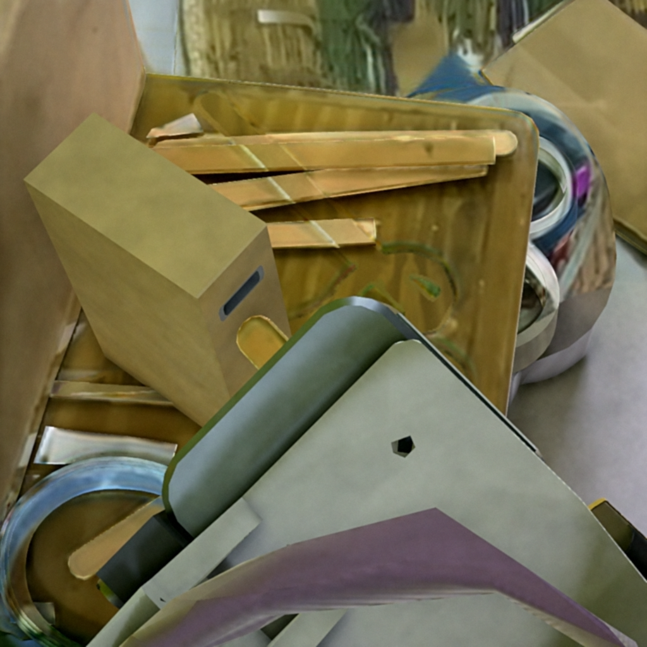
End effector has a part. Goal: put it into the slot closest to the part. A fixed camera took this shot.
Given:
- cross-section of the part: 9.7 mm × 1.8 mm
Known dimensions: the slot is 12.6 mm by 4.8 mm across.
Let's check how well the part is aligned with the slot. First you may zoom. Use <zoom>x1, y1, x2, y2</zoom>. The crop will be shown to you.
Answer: <zoom>140, 210, 300, 370</zoom>
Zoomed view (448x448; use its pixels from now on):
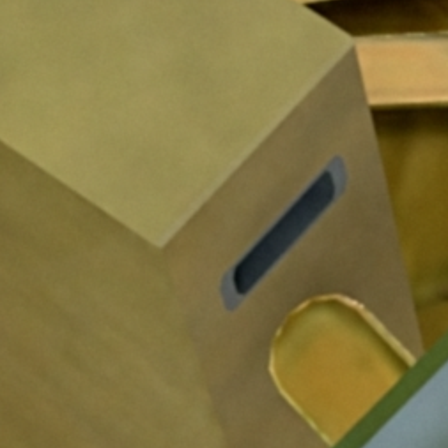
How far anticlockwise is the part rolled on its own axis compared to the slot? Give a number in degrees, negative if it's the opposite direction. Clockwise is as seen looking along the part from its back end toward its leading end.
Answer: 26
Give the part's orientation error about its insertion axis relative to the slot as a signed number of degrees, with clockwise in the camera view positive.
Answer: -26°
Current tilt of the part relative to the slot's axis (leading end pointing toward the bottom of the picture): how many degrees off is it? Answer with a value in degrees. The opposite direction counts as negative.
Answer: -12
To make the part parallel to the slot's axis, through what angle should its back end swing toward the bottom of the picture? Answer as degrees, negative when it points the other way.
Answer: -12
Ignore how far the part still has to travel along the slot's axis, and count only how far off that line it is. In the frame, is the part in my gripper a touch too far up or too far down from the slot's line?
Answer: down
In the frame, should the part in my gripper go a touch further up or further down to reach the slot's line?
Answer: up
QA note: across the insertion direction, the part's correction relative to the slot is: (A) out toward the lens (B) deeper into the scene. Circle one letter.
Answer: B
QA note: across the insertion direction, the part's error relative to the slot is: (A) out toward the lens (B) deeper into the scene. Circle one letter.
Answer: A
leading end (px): (290, 315)
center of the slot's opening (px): (284, 233)
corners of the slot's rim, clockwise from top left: (329, 166), (336, 195), (239, 300), (230, 271)
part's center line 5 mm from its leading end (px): (330, 357)
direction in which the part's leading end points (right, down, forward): [-0.65, -0.68, 0.34]
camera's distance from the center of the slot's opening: 34.2 cm
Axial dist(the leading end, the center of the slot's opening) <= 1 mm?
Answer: no
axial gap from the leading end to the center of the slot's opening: 8.4 mm
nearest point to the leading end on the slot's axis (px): (360, 284)
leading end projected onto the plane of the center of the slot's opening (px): (212, 262)
